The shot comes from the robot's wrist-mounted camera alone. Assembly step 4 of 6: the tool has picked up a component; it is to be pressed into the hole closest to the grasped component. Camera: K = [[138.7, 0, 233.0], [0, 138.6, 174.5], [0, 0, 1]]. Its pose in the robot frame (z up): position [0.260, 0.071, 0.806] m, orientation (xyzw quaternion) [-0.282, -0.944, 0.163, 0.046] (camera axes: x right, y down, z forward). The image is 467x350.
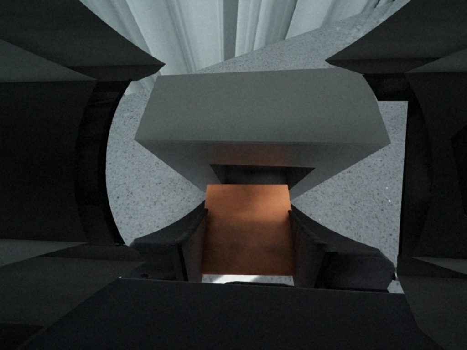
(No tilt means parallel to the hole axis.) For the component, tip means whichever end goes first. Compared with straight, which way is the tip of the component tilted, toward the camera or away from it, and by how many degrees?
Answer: Away from the camera, 4.3°
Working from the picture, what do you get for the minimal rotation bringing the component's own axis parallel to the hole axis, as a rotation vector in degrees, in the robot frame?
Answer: [-4, 3, -4]
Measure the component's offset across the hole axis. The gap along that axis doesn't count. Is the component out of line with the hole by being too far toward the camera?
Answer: No
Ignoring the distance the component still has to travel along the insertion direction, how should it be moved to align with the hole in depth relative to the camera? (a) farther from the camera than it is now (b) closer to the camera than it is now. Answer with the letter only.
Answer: b
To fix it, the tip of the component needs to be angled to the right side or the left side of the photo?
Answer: It needs to be angled to the right side.
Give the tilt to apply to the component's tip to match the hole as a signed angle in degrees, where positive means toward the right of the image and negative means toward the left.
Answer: +4.4°
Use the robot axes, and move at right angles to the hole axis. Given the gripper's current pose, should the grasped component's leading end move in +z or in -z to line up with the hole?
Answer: +z
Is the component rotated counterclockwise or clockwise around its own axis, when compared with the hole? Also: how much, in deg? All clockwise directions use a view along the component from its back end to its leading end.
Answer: 4.0° clockwise
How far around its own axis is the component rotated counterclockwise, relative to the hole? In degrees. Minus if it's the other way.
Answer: -4.0
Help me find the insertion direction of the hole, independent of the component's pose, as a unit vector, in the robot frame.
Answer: [-0.61, -0.79, 0.00]
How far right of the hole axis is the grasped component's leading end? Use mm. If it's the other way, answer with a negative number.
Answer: -10.2
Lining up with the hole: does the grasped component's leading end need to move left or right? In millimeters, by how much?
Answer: 10.2 mm right
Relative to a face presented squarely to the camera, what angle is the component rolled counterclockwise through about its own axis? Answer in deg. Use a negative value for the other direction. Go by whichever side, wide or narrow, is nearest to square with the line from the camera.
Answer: -3.3
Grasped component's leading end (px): (244, 194)
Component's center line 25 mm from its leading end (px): (245, 222)
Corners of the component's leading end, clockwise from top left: (206, 183), (288, 183), (270, 202), (216, 201)
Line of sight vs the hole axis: 72.4°
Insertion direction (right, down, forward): [0.08, -0.94, 0.33]
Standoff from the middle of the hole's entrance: 7.8 mm
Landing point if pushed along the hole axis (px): (245, 186)
